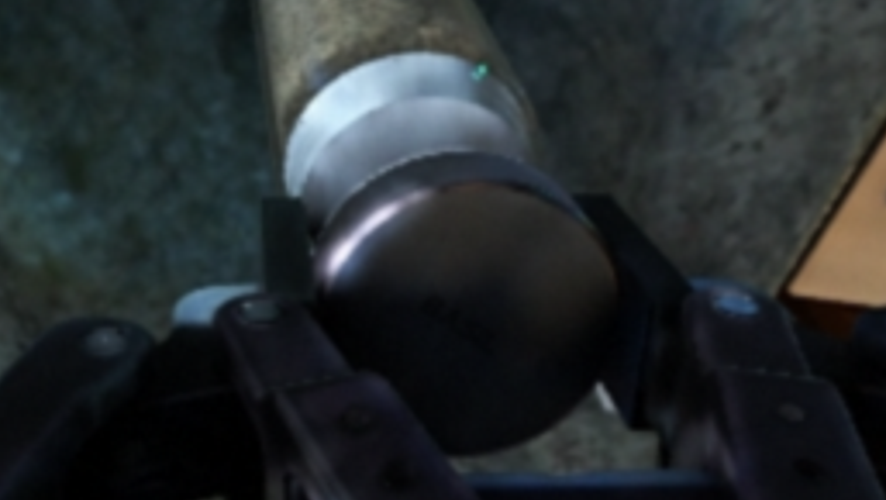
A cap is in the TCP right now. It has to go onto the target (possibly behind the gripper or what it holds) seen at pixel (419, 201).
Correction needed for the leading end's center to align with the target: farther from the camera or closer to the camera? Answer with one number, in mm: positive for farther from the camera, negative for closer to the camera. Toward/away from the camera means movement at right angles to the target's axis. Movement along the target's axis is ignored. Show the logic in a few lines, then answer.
Leading end at (449, 286), target at (419, 201)
Gap along the axis ≈ 11.3 mm
Pushed straight on, it lands at (435, 241)
Its miss has a component of 42.4 px farther from the camera
Scale that way ≈ 4.89 px/mm
Offset = 42.4 / 4.89 = 8.7 mm
Answer: -8.7

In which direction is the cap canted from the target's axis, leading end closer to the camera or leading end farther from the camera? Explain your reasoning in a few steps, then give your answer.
Leading end at (449, 286)
10 mm back along its center line: (466, 316)
If it were straight, that would be at (464, 332)
The difference has a component of 12.3 px closer to the camera
At about 4.97 px/mm, that's 12.3 / 4.97 = 2.5 mm
Its tail end leans asin(2.5 / 10) = 14° that way, so its leading end points farther from the camera
Answer: farther

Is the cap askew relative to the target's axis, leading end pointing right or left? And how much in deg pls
5 degrees left
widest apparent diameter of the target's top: 256 px
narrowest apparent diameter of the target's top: 202 px
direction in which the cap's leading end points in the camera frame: [-0.07, -0.35, 0.93]
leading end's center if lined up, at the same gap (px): (433, 246)
